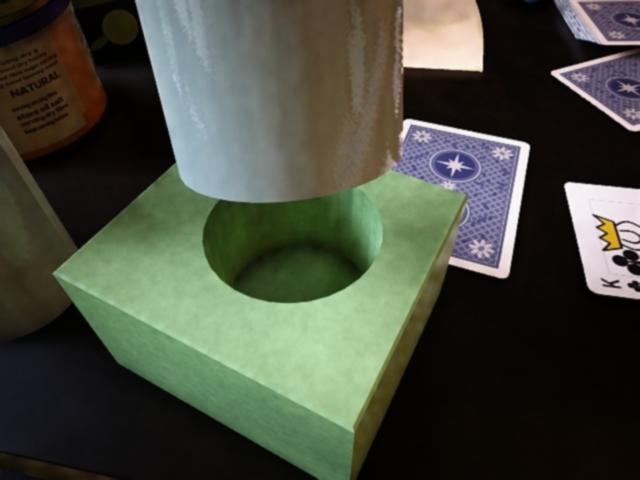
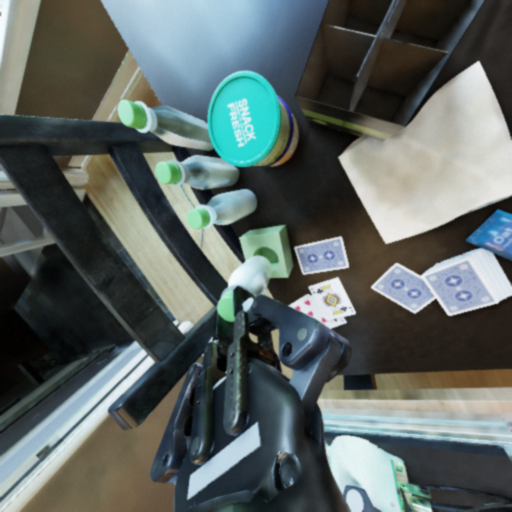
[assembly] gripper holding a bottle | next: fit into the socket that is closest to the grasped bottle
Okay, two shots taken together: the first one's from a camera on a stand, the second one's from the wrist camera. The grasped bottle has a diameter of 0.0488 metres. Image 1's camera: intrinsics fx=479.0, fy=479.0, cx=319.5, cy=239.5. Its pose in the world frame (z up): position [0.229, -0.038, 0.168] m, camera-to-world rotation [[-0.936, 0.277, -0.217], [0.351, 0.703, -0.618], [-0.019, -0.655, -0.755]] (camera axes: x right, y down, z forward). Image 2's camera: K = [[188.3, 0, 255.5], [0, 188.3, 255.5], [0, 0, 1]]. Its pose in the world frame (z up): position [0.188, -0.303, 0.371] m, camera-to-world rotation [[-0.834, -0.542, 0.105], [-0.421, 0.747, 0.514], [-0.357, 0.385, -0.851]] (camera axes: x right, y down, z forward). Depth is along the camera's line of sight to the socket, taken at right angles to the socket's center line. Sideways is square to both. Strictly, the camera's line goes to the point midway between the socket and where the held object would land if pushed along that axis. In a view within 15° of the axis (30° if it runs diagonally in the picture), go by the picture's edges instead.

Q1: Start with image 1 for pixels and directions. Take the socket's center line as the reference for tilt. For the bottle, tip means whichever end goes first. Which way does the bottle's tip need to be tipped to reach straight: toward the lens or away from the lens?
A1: Away from the lens, by 19°.
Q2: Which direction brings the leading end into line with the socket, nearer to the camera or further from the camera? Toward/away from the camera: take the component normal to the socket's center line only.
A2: further
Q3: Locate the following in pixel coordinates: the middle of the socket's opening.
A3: [292, 227]
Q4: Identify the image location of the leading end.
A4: [291, 153]
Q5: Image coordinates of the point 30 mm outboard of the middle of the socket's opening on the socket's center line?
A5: [284, 141]
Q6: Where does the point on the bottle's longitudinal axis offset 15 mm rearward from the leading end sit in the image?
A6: [282, 84]
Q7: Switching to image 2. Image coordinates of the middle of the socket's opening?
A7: [265, 259]
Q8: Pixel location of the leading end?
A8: [258, 269]
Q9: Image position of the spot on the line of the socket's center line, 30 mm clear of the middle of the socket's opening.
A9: [260, 266]
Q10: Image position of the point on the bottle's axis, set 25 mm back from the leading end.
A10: [255, 272]
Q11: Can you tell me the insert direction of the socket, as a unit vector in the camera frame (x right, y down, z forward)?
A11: [0.36, -0.38, 0.85]
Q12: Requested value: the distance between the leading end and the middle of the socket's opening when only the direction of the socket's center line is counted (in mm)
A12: 31.3
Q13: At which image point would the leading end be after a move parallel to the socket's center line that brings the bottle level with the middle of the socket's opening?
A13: [263, 262]
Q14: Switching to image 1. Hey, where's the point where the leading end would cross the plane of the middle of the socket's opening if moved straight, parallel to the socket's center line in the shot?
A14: [298, 244]
